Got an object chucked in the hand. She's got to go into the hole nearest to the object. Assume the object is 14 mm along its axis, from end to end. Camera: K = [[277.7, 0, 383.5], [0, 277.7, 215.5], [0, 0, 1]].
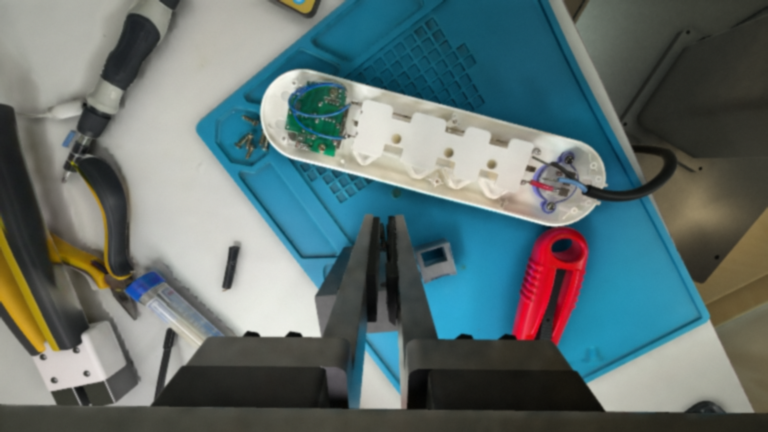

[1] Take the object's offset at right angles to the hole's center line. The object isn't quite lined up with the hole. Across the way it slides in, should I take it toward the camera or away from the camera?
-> toward
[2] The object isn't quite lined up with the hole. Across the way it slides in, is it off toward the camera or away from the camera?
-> away
